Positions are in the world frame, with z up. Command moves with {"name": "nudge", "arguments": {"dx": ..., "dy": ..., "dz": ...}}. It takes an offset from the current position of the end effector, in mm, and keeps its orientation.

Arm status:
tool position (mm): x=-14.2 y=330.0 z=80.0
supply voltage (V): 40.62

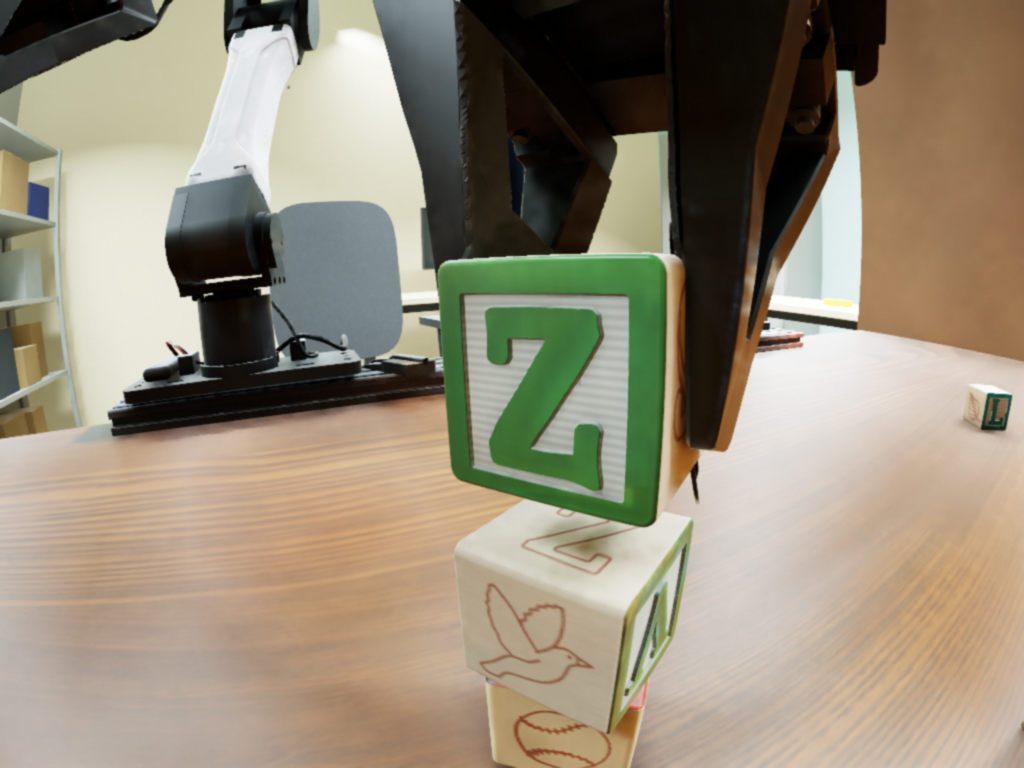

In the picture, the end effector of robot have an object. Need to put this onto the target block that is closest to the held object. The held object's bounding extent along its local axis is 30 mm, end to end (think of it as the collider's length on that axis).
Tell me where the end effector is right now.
x=-14.2 y=330.0 z=80.0

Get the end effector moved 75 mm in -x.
{"name": "nudge", "arguments": {"dx": -75.0, "dy": 0.0, "dz": 0.0}}

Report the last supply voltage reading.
40.62 V

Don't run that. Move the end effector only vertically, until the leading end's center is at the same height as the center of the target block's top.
{"name": "nudge", "arguments": {"dx": 0.0, "dy": 0.0, "dz": -13.2}}
